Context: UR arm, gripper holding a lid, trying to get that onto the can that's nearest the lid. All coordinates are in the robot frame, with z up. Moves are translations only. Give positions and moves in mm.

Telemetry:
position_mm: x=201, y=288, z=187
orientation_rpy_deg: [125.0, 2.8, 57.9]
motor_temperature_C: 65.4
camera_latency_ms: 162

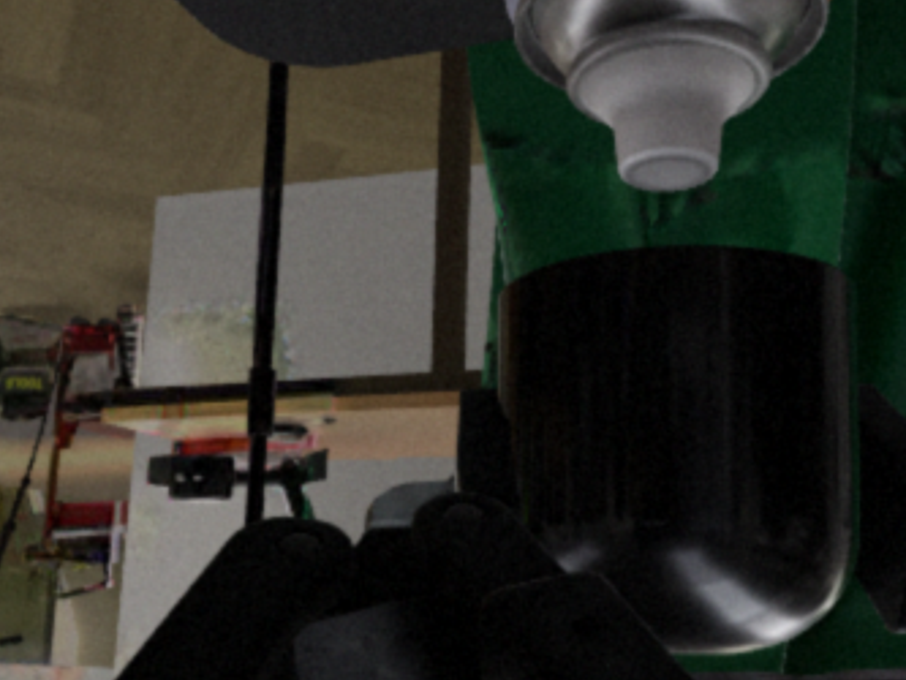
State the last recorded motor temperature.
65.4 C

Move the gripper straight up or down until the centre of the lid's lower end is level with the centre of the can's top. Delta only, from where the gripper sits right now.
x=0, y=0, z=-21

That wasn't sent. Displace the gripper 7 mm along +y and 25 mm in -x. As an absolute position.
x=176, y=295, z=187
